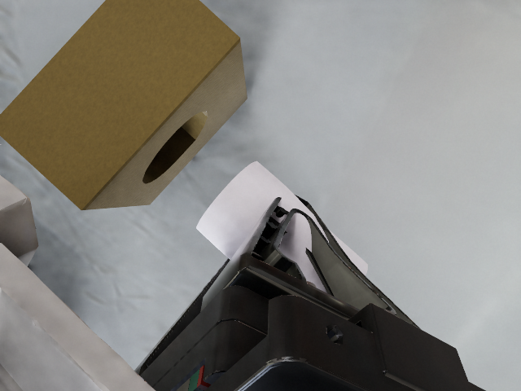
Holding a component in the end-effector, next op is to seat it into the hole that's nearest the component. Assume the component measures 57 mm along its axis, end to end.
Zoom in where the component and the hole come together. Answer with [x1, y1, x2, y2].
[60, 80, 350, 370]
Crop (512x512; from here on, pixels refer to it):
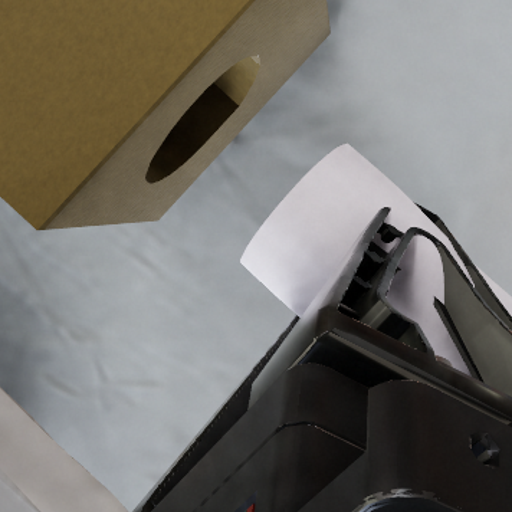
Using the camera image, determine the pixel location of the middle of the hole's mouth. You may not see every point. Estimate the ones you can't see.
[203, 121]
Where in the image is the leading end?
[295, 204]
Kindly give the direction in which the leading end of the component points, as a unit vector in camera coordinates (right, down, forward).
[-0.74, -0.67, 0.08]
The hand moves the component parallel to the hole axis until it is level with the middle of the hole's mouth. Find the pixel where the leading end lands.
[202, 118]
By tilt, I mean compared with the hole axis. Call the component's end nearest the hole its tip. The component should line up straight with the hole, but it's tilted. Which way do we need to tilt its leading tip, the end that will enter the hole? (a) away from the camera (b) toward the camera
b
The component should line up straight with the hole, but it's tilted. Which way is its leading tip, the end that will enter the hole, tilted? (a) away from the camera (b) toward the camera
a
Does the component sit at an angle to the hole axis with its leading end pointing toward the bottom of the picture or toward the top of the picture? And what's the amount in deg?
0°
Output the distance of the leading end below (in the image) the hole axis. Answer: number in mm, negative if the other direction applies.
-0.1
